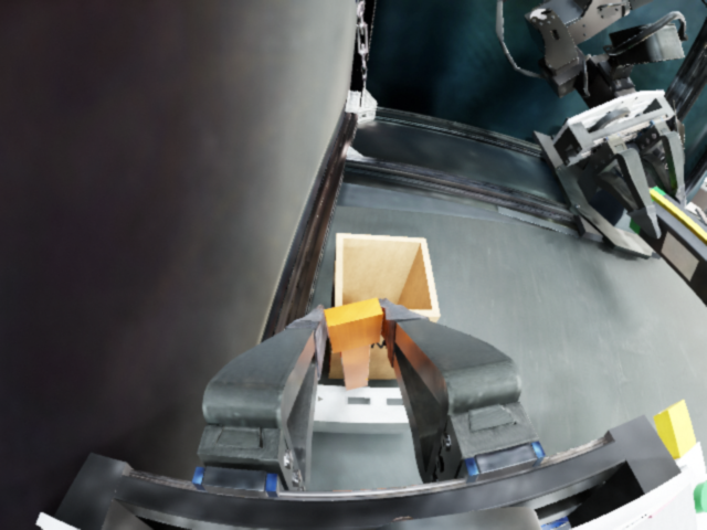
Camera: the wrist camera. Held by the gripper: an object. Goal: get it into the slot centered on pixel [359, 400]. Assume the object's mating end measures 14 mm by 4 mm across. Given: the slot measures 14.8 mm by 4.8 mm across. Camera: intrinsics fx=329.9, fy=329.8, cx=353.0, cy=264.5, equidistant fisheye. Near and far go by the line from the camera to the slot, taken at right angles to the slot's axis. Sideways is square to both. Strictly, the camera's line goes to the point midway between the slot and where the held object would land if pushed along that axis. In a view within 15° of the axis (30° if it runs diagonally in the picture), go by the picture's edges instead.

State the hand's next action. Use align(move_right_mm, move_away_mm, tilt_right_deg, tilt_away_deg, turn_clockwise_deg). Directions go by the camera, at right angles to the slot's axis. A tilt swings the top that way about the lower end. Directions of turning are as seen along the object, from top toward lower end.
align(5.4, -8.0, 6, 2, 16)
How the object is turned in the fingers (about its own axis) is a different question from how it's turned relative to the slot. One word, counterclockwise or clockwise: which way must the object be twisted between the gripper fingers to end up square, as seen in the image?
clockwise
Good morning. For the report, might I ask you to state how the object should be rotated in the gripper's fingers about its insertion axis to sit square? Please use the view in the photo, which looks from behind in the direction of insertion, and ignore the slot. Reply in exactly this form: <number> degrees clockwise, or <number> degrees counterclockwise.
11.9 degrees clockwise
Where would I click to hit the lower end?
(356, 385)
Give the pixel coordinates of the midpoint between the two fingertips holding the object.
(351, 310)
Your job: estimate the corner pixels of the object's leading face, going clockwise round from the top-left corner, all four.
(344, 385), (366, 379), (367, 385), (346, 390)
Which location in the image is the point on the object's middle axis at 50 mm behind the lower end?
(355, 355)
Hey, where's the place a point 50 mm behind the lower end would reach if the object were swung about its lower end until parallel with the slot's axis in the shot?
(366, 357)
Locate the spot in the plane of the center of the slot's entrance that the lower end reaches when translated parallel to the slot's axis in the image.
(355, 387)
